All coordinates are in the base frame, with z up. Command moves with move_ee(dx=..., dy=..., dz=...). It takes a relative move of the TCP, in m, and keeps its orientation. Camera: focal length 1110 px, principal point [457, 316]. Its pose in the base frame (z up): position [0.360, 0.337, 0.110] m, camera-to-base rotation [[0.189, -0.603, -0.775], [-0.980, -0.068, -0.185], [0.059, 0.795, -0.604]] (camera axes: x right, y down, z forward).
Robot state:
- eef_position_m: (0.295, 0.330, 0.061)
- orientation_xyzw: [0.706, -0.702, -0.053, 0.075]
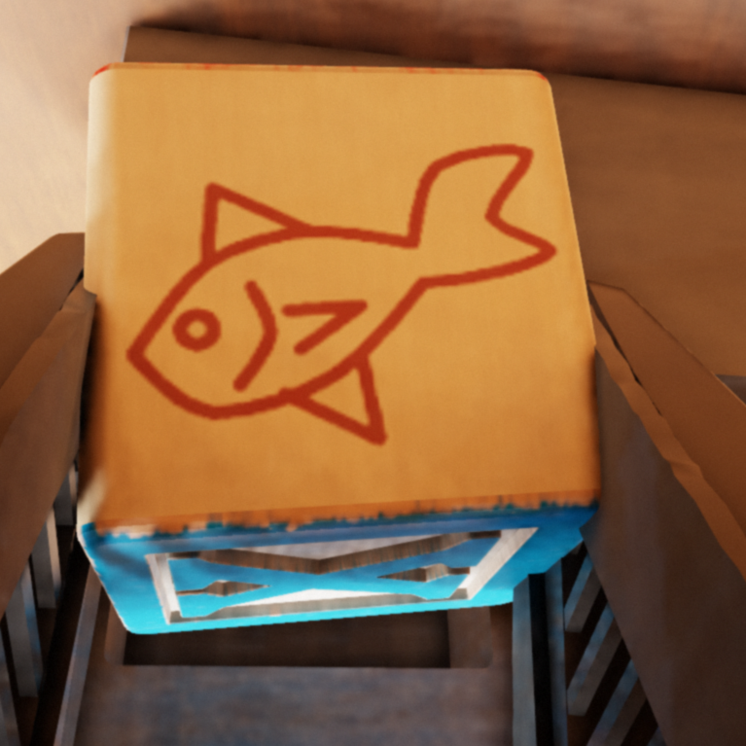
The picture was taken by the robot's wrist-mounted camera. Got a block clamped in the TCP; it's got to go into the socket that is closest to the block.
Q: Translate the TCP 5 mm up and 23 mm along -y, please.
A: move_ee(dx=0.000, dy=-0.023, dz=0.005)
